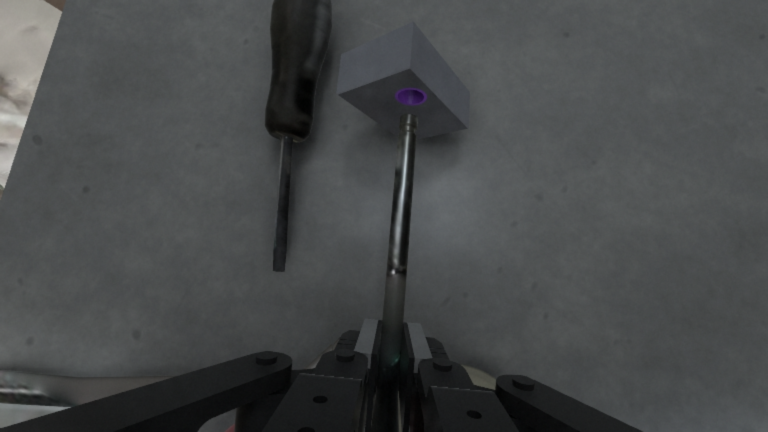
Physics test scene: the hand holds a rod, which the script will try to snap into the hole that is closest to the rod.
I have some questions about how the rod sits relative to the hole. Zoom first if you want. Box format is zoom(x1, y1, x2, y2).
zoom(370, 70, 480, 180)
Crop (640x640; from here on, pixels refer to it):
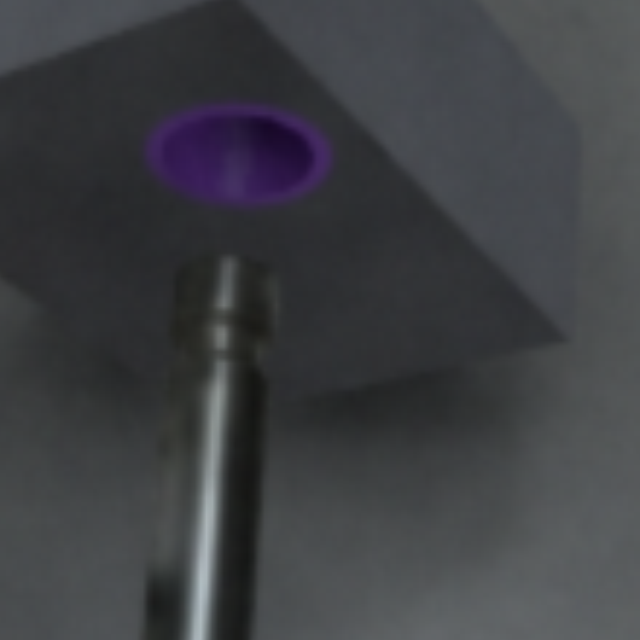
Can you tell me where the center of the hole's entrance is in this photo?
(238, 157)
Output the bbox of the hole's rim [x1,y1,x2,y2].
[162, 113, 314, 197]
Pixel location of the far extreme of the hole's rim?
(235, 197)
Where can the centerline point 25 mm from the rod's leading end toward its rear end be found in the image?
(201, 586)
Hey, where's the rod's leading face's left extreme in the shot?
(172, 276)
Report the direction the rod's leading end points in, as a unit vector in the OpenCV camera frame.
[0.09, -0.96, 0.26]
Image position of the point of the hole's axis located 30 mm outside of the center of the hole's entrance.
(210, 527)
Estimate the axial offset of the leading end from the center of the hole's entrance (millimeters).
10 mm
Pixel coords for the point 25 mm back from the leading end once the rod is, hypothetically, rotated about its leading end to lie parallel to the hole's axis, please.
(201, 594)
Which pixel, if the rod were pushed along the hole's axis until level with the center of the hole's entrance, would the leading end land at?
(234, 160)
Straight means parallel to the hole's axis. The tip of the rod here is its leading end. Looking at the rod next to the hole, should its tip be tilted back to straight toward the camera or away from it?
Its tip should be tilted back toward the camera.
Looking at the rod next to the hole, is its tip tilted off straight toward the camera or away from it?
Its tip is tilted off away from the camera.
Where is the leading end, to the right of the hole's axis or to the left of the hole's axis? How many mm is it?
0 mm
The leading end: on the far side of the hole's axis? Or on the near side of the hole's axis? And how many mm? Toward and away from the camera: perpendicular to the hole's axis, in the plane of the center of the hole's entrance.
0 mm
